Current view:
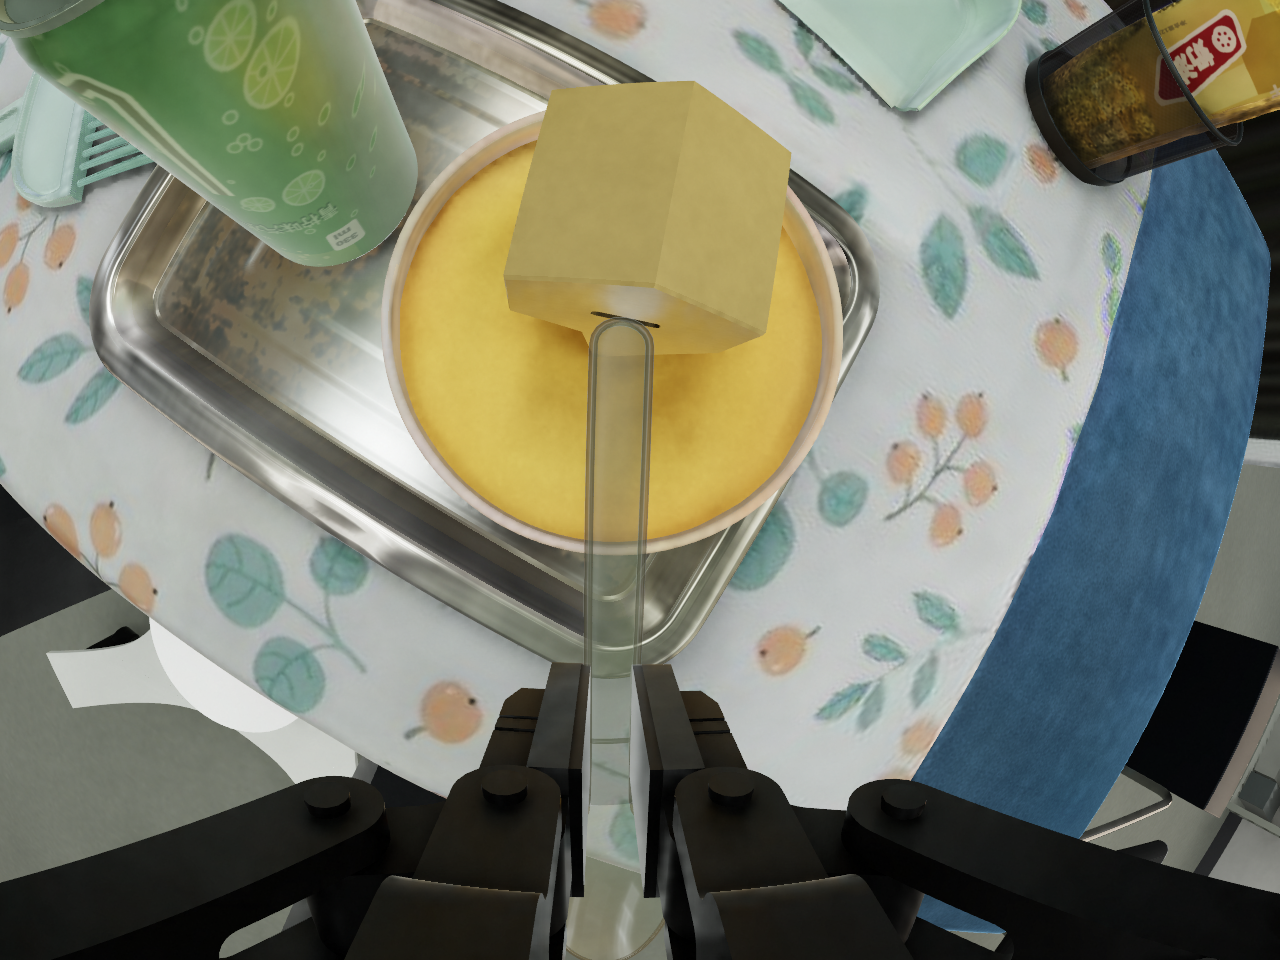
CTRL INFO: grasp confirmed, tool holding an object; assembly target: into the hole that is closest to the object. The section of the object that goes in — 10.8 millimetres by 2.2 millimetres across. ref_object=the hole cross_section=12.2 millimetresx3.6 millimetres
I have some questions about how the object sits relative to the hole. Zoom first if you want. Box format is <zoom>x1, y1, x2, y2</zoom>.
<zoom>490, 240, 810, 560</zoom>
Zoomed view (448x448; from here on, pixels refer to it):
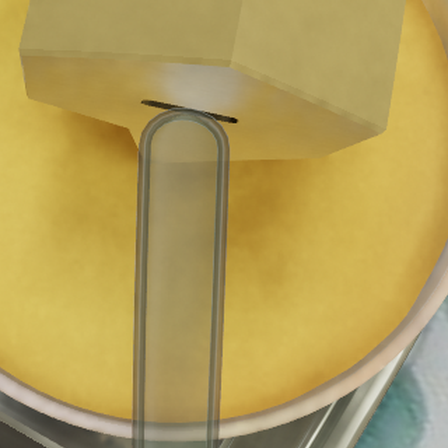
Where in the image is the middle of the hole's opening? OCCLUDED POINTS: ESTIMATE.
(190, 111)
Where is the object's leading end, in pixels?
(185, 108)
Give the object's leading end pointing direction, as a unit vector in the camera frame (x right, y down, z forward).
[0.03, -1.00, -0.03]
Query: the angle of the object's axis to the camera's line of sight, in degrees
76.4 deg
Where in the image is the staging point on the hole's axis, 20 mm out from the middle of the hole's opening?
(160, 272)
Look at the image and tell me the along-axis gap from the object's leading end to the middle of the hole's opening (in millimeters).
0 mm
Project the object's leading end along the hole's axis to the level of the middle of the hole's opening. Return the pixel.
(186, 106)
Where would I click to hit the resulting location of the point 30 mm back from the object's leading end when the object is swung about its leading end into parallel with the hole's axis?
(139, 357)
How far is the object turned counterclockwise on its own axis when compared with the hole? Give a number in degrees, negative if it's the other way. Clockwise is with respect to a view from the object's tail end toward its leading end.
1.0
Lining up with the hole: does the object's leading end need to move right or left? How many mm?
Right, 1 mm
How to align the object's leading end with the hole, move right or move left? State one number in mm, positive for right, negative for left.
1
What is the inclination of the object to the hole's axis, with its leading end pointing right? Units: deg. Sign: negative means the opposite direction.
-8.4
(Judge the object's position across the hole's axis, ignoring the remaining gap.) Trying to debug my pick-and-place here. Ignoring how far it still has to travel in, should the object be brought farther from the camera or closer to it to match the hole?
Farther
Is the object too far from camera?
No
